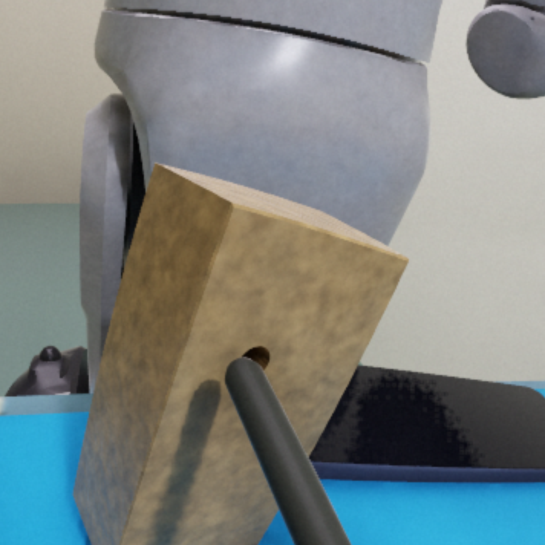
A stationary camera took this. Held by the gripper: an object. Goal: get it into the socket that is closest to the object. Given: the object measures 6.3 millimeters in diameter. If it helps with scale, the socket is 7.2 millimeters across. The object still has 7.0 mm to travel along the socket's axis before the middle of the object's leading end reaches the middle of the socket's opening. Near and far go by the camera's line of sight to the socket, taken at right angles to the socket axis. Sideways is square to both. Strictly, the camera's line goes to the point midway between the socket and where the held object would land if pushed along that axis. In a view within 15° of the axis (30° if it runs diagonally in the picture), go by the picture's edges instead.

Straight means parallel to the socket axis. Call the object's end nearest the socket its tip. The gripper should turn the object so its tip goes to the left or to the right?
So the tip goes to the left.
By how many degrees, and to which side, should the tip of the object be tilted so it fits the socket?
12° to the left
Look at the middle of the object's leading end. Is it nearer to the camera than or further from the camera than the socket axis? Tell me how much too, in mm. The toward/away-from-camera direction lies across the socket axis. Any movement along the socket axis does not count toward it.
10.0 mm nearer
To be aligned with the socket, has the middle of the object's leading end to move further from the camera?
Yes
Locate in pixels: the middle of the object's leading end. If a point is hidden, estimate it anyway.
(237, 364)
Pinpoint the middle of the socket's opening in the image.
(253, 362)
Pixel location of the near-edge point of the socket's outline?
(244, 353)
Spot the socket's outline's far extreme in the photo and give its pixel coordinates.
(262, 372)
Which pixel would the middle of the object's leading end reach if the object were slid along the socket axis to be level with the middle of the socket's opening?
(218, 342)
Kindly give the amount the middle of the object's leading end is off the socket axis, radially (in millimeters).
10.3
